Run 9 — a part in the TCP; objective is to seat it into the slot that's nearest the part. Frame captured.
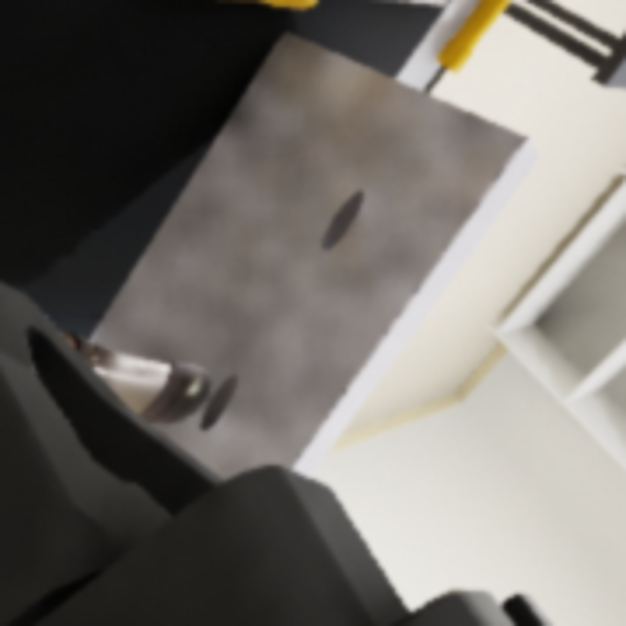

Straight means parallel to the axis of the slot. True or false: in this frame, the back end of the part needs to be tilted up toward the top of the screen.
False
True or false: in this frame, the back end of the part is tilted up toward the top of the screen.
True
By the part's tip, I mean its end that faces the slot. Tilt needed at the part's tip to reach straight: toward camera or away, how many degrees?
Toward, 10°
